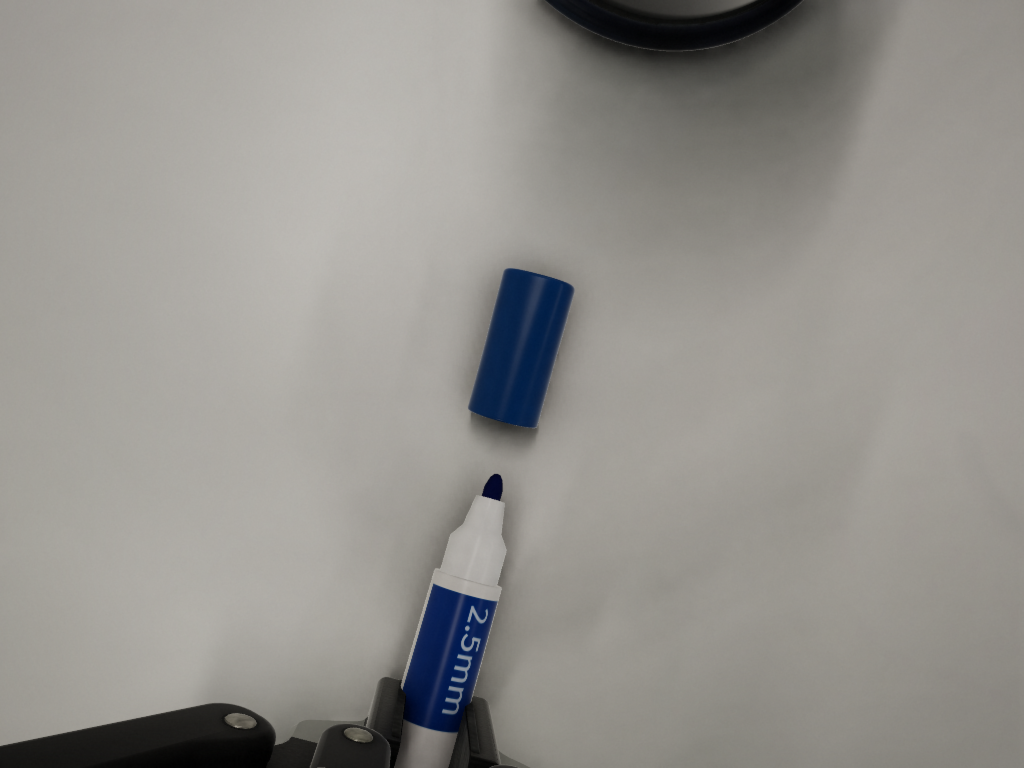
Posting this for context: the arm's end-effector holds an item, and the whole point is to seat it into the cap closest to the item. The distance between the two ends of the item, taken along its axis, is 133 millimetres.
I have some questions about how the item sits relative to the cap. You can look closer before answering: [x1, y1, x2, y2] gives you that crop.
[400, 400, 630, 630]
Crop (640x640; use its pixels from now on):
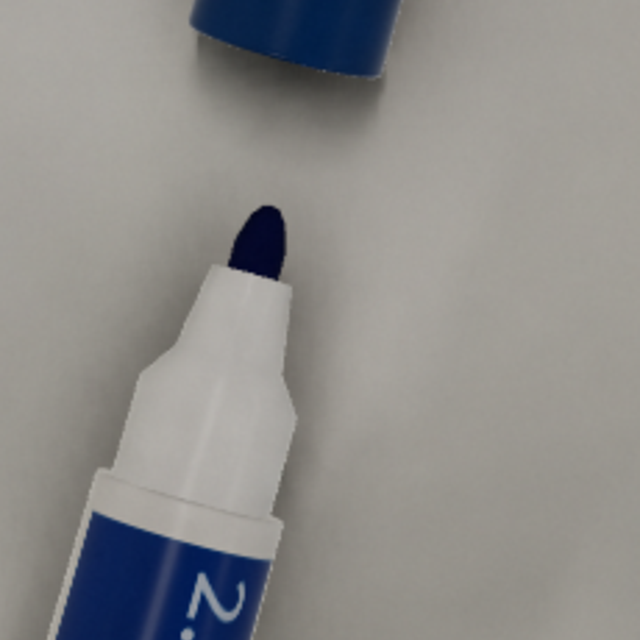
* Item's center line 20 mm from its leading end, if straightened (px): (209, 436)
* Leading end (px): (272, 204)

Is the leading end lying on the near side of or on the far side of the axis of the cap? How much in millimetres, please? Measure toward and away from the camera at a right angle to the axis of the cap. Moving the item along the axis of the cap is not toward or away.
Can't tell exactly from this view: probably between 1.0 mm to the far side and 11.0 mm to the far side. I'd look again from closer, or from another side.

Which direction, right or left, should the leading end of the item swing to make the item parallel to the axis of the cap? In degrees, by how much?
1 deg left

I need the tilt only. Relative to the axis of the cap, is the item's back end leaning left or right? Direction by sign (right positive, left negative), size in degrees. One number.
-1
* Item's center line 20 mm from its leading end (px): (204, 445)

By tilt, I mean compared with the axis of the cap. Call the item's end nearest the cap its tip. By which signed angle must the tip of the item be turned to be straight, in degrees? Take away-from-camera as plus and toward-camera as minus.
-14°

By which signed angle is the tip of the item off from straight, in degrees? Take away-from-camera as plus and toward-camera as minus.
+14°
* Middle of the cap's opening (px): (284, 51)
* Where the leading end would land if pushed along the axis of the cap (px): (313, 54)

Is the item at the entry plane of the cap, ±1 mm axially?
No
